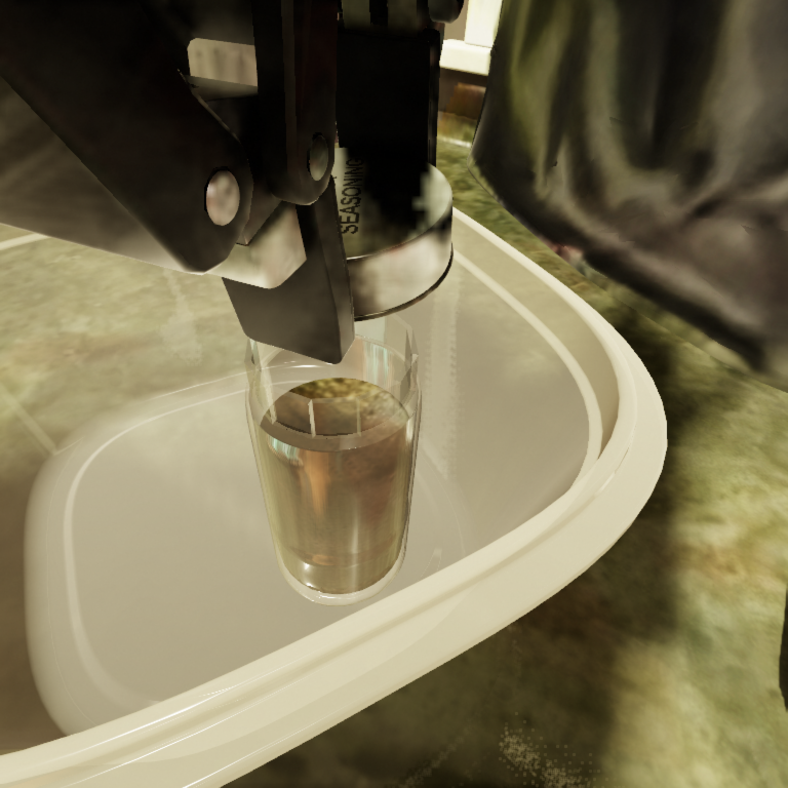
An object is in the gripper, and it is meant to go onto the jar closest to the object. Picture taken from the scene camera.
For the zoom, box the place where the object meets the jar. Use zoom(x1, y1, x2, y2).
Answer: zoom(170, 130, 520, 480)
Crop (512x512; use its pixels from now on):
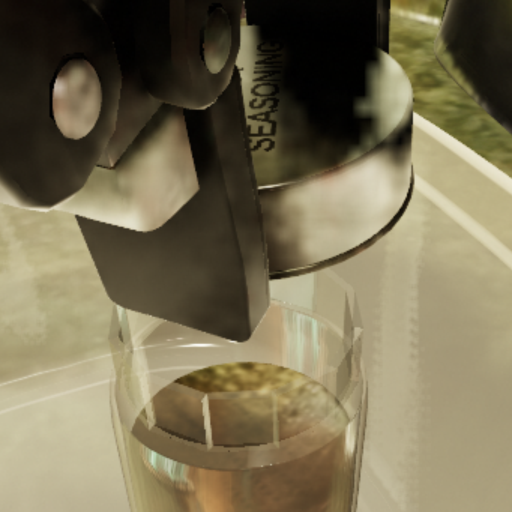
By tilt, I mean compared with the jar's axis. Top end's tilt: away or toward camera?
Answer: toward
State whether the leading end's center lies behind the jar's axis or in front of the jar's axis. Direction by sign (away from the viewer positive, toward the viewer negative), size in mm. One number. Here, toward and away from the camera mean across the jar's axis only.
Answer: 13.5
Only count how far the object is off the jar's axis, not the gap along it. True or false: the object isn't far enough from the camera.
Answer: False
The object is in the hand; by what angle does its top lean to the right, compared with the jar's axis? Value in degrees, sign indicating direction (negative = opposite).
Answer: -7
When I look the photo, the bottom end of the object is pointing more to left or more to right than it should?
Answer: right
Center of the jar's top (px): [237, 311]
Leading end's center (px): [264, 184]
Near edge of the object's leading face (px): [272, 285]
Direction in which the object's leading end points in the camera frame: [0.06, 0.64, 0.77]
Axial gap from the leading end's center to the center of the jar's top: 13.5 mm
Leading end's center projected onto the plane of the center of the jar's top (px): [265, 260]
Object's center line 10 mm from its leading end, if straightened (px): [264, 119]
